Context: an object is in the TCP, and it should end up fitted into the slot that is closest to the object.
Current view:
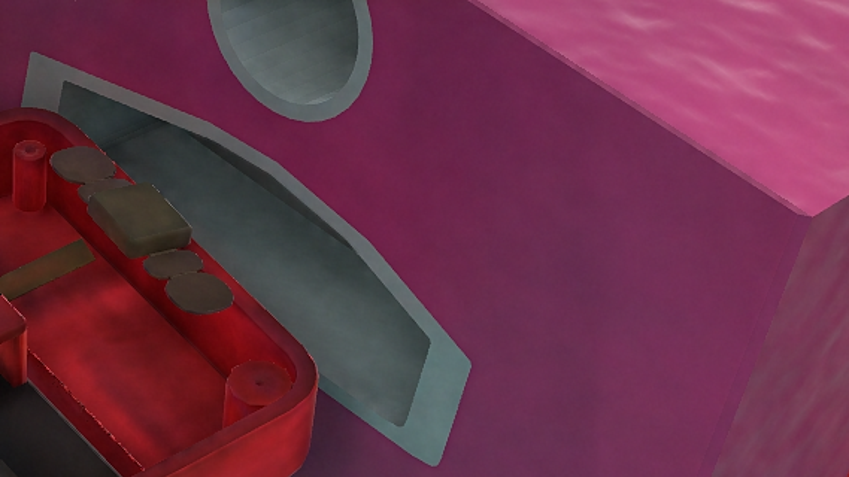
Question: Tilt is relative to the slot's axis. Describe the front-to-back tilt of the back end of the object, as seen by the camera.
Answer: Leaning away from the camera
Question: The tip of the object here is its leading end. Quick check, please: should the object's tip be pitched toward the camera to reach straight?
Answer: No
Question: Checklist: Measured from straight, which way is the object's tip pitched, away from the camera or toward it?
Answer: The tip is pitched 14° toward the camera.
